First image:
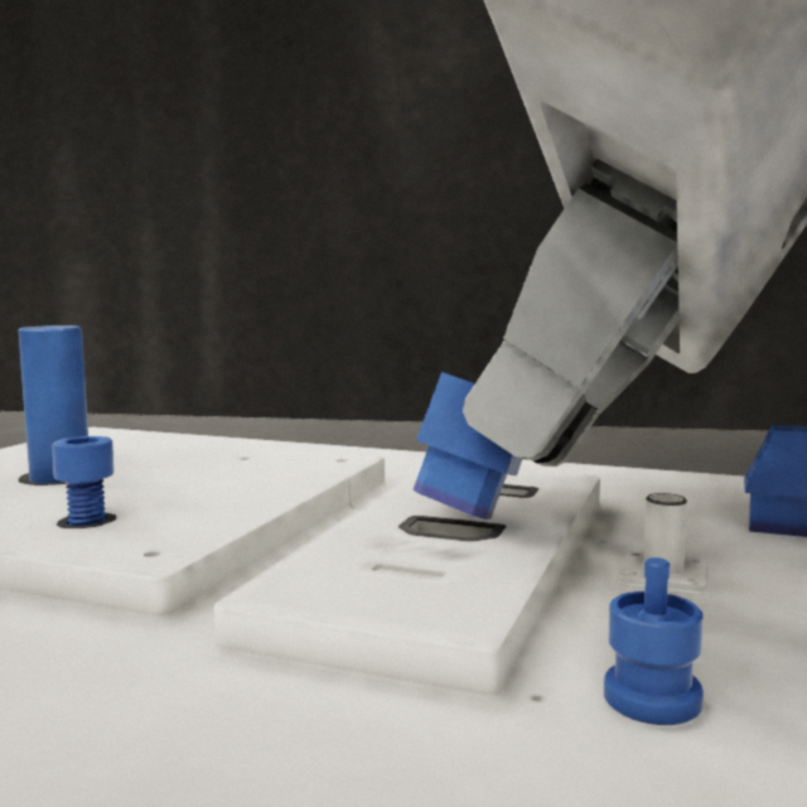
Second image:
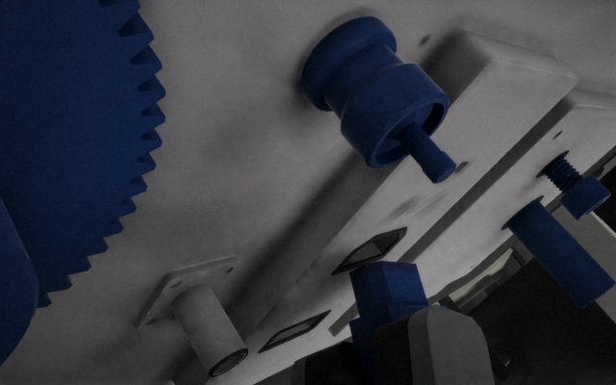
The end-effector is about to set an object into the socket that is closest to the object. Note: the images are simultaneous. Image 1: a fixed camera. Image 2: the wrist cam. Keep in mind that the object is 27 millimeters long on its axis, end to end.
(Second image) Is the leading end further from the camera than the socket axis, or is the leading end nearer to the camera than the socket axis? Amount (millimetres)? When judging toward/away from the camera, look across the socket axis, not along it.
0.5 mm further
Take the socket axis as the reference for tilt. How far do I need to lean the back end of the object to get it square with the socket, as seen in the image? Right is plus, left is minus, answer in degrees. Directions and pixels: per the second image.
22°
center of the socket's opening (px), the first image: [450, 528]
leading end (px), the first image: [449, 504]
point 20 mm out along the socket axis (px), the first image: [450, 440]
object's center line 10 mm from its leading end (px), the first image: [465, 462]
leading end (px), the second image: [386, 268]
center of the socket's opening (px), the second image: [373, 249]
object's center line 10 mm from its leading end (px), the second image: [397, 309]
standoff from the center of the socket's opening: 5.3 mm
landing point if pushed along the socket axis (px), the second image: [373, 250]
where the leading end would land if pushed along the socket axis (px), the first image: [449, 527]
